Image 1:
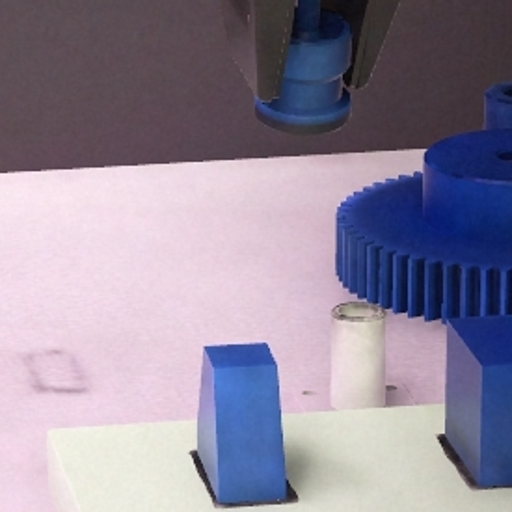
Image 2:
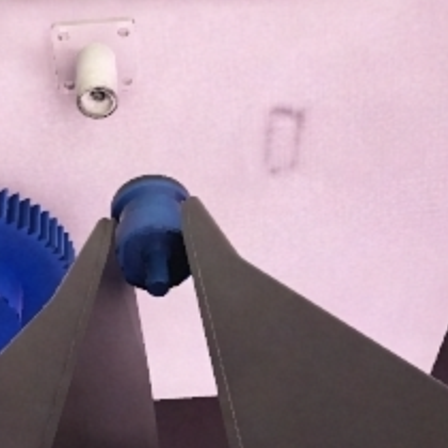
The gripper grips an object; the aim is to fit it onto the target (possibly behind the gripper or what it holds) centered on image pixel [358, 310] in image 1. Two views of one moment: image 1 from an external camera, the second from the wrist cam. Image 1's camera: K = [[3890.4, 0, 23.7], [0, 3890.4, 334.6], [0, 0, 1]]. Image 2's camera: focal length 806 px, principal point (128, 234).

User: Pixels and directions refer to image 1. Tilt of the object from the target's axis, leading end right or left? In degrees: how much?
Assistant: 3° left
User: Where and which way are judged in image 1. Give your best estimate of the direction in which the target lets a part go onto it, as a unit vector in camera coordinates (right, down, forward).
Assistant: [0.02, 0.95, 0.32]
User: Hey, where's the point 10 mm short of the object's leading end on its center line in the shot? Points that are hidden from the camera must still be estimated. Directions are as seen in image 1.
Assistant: (305, 54)
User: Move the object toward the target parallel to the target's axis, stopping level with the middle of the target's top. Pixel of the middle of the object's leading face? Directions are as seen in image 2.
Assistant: (141, 97)
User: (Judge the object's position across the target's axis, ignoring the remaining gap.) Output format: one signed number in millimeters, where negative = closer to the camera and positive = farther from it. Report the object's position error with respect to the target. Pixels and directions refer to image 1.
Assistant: -2
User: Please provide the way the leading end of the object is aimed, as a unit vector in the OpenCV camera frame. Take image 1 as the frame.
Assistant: [-0.02, 0.87, 0.50]
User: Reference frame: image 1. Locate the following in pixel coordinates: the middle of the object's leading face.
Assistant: (302, 115)
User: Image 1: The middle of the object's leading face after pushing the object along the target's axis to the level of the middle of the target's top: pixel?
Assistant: (301, 314)
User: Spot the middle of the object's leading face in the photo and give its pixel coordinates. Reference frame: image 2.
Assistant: (151, 208)
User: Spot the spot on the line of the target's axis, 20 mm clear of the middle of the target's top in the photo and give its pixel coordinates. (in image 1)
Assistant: (359, 182)
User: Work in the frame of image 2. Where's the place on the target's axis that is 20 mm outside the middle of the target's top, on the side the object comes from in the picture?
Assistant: (99, 171)
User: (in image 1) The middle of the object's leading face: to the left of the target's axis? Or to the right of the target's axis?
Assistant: Left
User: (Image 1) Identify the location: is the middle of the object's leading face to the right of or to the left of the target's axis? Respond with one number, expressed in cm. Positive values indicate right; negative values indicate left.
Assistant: -0.9
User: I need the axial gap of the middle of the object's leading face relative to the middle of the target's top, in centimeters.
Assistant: 3.1
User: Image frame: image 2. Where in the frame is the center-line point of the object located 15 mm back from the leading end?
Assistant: (156, 261)
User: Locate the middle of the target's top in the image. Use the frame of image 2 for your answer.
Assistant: (97, 103)
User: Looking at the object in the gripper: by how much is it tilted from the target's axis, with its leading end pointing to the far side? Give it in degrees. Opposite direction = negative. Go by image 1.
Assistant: 11
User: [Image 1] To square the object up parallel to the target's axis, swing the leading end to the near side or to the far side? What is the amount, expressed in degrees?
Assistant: 11° to the near side
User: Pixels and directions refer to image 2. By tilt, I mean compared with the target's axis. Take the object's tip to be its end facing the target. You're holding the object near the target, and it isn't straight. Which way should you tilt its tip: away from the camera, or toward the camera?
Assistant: toward
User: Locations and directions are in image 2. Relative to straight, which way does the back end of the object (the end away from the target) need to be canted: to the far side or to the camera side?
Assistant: Far side
